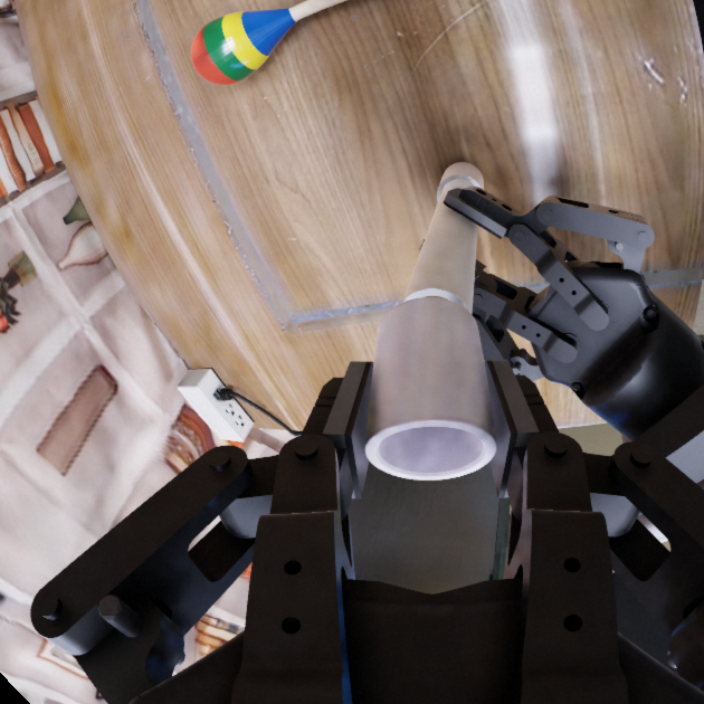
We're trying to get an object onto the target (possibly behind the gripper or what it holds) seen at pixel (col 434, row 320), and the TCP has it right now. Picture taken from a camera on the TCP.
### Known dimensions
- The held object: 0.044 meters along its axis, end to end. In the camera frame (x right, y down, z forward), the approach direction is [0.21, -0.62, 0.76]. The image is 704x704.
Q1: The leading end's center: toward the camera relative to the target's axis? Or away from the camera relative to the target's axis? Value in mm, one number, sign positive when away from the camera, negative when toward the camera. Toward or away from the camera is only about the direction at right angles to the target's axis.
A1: -2.8
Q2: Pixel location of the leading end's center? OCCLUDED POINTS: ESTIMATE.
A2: (428, 336)
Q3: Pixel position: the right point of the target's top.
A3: (470, 328)
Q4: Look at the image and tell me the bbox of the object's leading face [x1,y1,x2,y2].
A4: [377, 296, 478, 369]
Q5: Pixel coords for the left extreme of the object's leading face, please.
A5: (377, 331)
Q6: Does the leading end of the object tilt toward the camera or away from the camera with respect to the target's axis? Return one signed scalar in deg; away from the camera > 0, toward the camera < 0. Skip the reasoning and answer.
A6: -2
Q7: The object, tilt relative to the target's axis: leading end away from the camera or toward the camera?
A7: toward
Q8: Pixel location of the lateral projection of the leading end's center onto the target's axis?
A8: (429, 343)
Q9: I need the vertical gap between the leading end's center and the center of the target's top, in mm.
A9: 12.9 mm
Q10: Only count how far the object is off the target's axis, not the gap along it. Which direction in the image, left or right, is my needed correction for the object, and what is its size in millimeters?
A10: Right, 0.9 mm
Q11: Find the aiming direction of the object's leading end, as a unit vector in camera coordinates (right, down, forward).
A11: [0.04, -0.68, 0.73]
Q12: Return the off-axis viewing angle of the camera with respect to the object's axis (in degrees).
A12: 44 degrees
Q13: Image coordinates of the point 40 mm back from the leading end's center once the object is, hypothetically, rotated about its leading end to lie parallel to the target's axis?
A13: (404, 435)
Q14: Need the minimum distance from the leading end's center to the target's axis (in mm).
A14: 2.9 mm
